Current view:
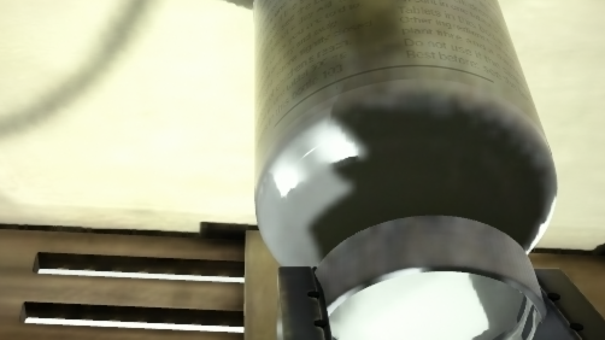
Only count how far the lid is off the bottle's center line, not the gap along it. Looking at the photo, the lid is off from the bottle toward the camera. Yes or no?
No

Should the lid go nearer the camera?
Yes

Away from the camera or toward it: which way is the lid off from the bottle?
away
